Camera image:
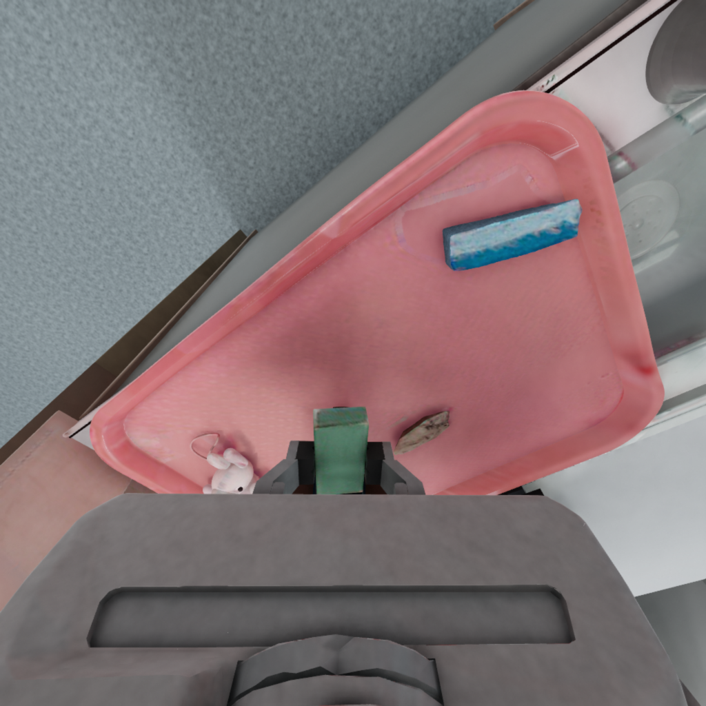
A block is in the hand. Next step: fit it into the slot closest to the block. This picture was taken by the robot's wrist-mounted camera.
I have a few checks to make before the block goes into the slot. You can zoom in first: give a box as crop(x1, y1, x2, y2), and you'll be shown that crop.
crop(270, 370, 420, 520)
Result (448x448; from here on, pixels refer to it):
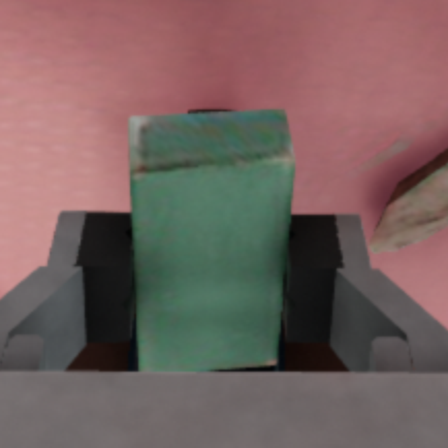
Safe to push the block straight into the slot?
No. Roll the block 6 degrees clockwise, as seen from its tail end. Then push it straight in.
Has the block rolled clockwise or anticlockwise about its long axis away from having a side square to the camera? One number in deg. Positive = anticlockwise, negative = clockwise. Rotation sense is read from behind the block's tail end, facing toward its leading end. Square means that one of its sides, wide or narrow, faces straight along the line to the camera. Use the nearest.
5
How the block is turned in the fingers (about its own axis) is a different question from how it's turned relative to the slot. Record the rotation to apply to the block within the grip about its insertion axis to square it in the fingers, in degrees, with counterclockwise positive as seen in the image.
-5°
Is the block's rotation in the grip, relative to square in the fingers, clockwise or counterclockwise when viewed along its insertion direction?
Counterclockwise
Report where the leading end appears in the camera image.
[206, 343]
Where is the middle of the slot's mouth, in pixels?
[206, 351]
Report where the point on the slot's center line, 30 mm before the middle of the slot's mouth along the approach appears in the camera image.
[206, 260]
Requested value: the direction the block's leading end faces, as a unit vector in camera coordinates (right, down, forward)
[-0.04, 0.82, 0.57]
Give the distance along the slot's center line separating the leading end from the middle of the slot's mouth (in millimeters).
3
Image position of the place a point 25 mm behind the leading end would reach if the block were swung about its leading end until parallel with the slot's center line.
[205, 267]
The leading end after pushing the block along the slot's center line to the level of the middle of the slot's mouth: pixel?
[206, 351]
